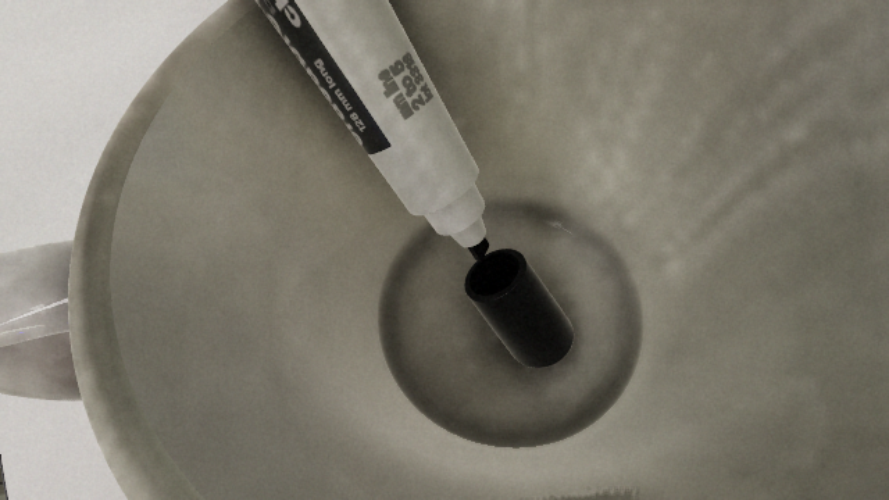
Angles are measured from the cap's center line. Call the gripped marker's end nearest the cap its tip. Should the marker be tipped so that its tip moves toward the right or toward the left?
Its tip should move toward the right.

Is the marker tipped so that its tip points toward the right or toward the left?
Its tip points toward the left.

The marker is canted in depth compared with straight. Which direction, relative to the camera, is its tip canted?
Toward the camera

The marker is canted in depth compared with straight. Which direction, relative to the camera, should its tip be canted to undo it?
Away from the camera
